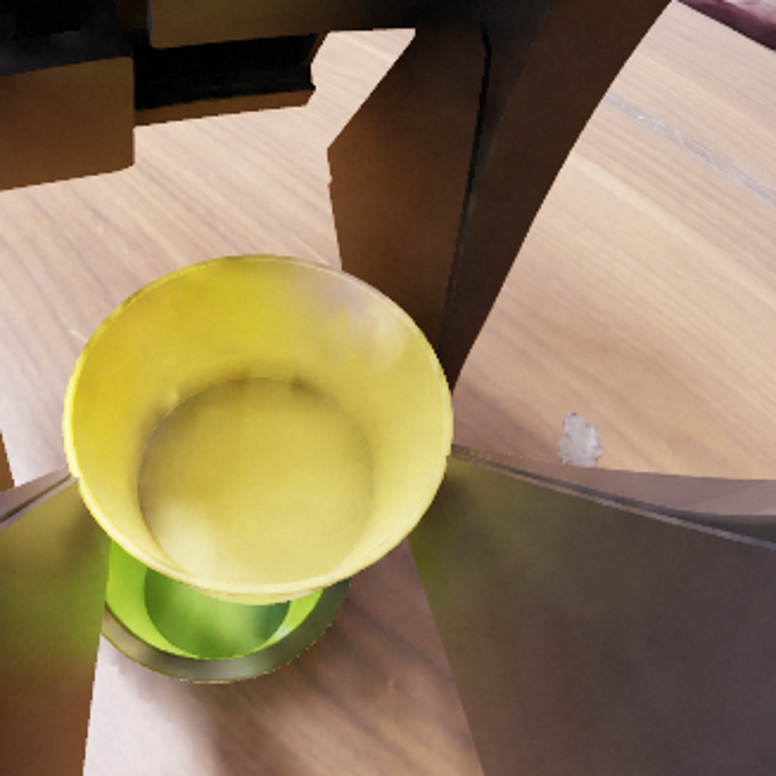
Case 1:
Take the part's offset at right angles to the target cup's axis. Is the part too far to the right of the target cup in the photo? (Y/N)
Y

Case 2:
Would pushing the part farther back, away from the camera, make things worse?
Yes

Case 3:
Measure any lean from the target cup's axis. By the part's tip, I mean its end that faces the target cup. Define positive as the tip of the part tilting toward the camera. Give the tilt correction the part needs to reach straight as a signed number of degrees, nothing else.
3

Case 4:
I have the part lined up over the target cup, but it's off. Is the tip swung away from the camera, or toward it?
Away from the camera.
